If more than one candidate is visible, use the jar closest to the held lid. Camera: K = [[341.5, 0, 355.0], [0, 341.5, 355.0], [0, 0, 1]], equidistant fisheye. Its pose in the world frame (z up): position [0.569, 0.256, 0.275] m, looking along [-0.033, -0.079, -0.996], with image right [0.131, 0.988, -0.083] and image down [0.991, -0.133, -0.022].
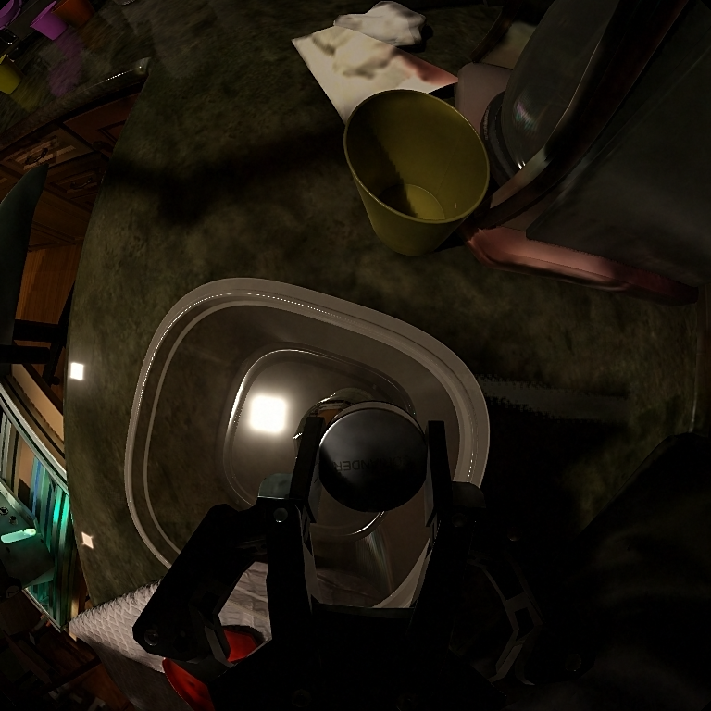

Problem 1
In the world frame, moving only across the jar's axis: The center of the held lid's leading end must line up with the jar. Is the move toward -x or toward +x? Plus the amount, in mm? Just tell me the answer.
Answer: -x, 2 mm
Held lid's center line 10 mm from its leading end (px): [372, 459]
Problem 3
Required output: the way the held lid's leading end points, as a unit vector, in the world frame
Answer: [-0.05, 0.01, -1.00]
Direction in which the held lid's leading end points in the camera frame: [0.09, -0.03, 1.00]
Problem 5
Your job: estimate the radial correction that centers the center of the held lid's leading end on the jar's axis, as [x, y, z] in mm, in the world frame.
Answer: [-2.3, -17.6, 0.0]
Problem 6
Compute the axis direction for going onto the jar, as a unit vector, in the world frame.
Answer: [0.00, 0.00, -1.00]
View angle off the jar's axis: 16 deg
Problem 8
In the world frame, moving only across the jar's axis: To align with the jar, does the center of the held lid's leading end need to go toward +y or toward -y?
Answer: -y
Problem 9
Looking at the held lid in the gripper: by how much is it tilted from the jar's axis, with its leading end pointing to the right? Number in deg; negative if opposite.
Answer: 0
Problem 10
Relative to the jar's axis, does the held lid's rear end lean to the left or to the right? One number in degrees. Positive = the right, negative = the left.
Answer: 0
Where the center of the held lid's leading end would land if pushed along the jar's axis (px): [373, 447]
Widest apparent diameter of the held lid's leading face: 106 px
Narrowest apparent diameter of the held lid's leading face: 99 px
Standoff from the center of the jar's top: 8 mm
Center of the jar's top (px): [333, 446]
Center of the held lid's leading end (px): [373, 451]
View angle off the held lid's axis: 18 deg
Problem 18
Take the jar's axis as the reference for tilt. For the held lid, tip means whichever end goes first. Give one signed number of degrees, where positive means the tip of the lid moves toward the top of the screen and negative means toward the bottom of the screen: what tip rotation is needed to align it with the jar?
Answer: -3
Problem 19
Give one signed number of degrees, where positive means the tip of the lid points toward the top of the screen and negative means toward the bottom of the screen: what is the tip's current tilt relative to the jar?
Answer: 3
